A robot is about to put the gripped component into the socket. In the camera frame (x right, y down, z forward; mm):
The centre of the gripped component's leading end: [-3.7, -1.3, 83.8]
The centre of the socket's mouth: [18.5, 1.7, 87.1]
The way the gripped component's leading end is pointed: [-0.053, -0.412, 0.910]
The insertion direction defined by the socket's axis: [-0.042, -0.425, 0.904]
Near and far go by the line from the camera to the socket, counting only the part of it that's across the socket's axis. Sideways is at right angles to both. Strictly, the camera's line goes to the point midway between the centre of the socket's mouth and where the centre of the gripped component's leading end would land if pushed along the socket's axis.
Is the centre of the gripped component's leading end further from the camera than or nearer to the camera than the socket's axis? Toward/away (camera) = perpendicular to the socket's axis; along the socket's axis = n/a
Nearer
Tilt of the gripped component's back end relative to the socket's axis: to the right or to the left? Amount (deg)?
Right, 1 degree
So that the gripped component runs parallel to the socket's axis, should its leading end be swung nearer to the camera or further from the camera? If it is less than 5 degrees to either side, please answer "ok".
ok
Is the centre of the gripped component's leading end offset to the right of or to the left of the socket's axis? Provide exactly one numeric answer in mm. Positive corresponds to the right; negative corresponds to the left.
-20
